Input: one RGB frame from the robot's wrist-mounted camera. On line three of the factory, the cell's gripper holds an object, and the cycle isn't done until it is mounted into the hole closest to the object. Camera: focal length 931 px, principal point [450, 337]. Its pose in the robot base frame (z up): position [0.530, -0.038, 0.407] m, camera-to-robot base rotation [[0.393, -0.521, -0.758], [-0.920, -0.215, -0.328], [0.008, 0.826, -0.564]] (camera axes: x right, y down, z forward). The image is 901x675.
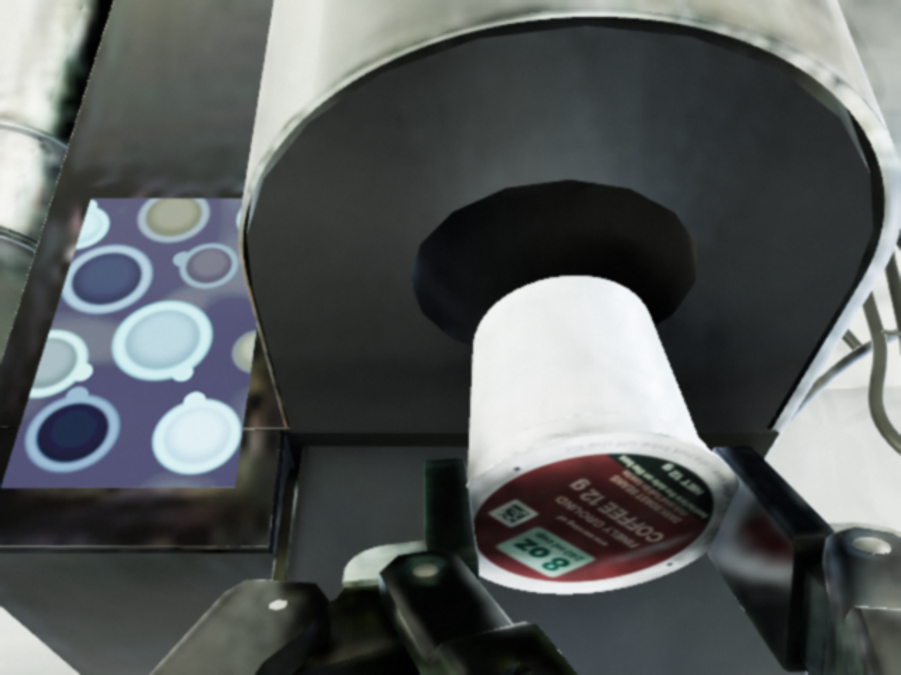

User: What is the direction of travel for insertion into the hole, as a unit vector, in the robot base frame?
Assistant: [0.00, 0.00, -1.00]
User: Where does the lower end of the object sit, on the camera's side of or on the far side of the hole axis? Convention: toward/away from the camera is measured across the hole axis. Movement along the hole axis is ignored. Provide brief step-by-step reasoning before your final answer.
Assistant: Leading end at [560, 333], hole at [553, 279]
Gap along the axis ≈ 4.3 mm
Pushed straight in, it lands at [559, 316]
Its miss has a component of 37.6 px away from the camera
Scale that way ≈ 2.93 px/mm
Offset = 37.6 / 2.93 = 12.8 mm
Answer: Far side
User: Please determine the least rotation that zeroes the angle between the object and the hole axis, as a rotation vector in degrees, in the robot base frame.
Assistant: [2, -9, 0]
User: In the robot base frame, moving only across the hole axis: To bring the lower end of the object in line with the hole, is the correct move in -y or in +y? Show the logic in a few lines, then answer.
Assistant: Move right ≈ -0.6 mm, along [0.52, -0.85, 0.00]
Move away from the camera ≈ -12.8 mm, along [-0.85, -0.52, 0.00]
y: -0.6 × -0.85 + -12.8 × -0.52 = 7.2 mm
Answer: +y
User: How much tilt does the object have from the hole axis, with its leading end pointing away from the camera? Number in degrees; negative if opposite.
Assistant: 8
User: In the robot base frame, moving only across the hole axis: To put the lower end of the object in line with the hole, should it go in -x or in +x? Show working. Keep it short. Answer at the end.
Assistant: Move right ≈ -0.6 mm, along [0.52, -0.85, 0.00]
Move away from the camera ≈ -12.8 mm, along [-0.85, -0.52, 0.00]
x: -0.6 × 0.52 + -12.8 × -0.85 = 10.6 mm
Answer: +x
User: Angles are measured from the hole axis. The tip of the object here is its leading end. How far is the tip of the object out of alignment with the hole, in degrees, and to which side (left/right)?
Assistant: 3 degrees, left
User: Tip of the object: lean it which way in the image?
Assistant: Right
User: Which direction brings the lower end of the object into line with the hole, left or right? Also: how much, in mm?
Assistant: 0.6 mm left
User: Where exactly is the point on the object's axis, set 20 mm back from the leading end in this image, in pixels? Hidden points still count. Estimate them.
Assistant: [573, 409]
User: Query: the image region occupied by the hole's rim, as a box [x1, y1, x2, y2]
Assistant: [412, 180, 696, 356]
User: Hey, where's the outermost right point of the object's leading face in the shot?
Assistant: [648, 322]
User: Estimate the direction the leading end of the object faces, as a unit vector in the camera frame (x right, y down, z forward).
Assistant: [-0.04, -0.73, 0.68]
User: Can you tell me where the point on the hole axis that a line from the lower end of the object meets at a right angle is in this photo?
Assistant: [554, 296]
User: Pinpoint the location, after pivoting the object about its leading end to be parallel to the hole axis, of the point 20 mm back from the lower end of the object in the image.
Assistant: [568, 418]
